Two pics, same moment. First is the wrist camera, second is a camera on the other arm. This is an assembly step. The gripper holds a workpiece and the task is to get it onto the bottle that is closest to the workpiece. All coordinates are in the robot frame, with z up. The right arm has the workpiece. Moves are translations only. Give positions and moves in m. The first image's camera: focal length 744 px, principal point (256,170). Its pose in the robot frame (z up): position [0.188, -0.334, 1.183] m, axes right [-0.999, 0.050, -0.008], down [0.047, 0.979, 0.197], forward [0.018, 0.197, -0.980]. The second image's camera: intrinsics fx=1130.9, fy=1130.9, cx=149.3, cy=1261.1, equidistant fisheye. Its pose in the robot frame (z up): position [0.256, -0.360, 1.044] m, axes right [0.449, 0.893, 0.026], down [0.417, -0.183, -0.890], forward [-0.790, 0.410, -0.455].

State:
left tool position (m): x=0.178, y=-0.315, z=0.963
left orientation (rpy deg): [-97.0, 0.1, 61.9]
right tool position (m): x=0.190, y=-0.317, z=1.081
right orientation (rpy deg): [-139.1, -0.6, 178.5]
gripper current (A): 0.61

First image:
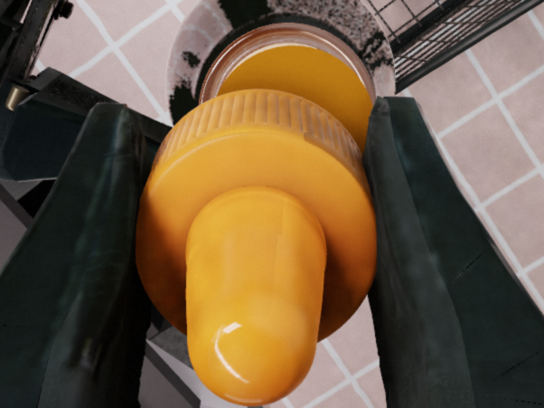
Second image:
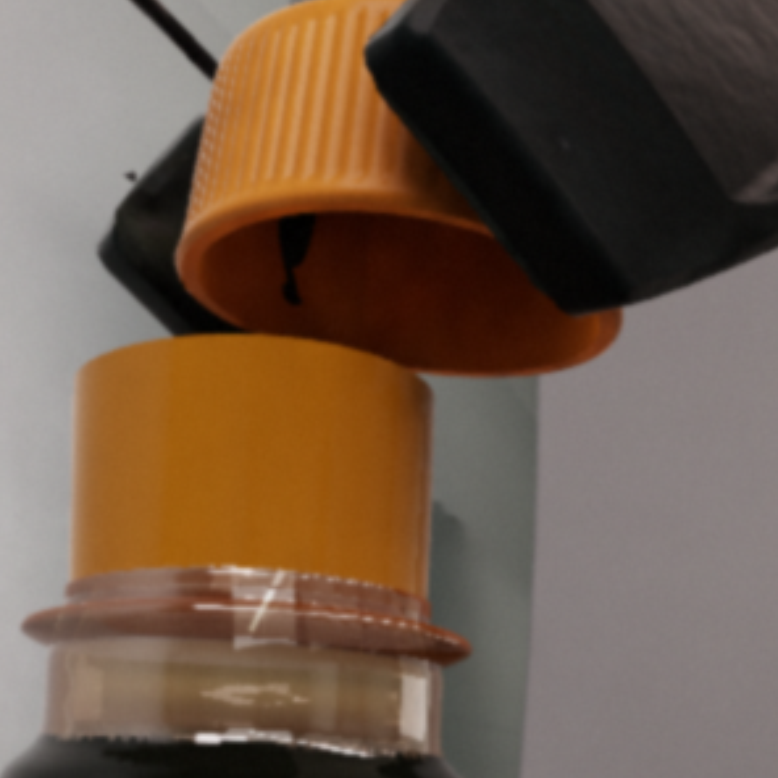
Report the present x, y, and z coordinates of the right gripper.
x=0.190, y=-0.317, z=1.081
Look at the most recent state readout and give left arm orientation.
[-97.0, 0.1, 61.9]
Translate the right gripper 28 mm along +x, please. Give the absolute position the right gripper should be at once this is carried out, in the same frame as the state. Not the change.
x=0.218, y=-0.317, z=1.081
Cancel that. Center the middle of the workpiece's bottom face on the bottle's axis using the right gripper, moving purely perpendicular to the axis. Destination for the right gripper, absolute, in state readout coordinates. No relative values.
x=0.184, y=-0.325, z=1.081
